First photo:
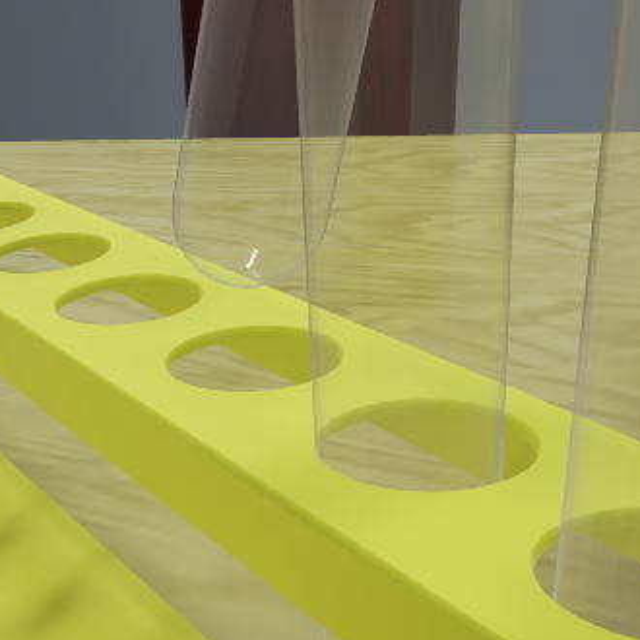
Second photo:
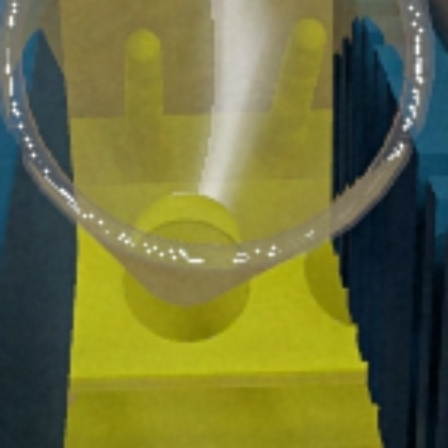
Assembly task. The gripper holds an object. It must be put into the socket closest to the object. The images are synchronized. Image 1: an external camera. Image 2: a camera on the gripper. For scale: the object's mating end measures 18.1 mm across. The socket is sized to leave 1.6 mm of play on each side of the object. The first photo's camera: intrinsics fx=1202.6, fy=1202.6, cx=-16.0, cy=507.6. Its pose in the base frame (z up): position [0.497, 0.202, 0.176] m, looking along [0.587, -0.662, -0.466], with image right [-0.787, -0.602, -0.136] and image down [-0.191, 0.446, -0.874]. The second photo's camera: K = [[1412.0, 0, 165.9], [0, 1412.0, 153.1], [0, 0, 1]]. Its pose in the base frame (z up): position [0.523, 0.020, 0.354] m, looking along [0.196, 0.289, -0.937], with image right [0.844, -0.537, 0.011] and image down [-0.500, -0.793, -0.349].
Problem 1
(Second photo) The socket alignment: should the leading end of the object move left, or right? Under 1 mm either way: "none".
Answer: none

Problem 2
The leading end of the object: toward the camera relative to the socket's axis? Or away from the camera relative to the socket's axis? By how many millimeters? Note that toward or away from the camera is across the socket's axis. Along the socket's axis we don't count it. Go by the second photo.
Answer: 2.2 mm away

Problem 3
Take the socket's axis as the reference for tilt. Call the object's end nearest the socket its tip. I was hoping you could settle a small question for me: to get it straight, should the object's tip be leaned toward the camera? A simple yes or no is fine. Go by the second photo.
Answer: Yes
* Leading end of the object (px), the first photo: (235, 285)
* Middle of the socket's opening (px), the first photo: (252, 356)
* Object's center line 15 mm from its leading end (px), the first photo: (259, 160)
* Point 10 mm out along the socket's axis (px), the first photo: (250, 281)
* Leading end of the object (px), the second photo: (185, 251)
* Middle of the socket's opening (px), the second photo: (186, 279)
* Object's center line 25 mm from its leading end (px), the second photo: (186, 243)
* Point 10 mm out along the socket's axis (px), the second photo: (188, 264)
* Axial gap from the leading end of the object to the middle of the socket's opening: 10.0 mm
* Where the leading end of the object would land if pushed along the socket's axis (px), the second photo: (184, 267)
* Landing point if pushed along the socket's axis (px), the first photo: (238, 361)

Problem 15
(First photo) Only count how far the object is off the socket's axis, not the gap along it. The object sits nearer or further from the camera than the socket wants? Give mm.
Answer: Nearer, 1.5 mm.

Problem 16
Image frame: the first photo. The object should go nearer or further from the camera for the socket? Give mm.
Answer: Further, 1.5 mm.

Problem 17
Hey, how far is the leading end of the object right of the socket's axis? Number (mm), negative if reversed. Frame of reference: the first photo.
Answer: -1.7

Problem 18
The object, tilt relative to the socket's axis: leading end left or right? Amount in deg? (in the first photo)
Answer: 12 deg left
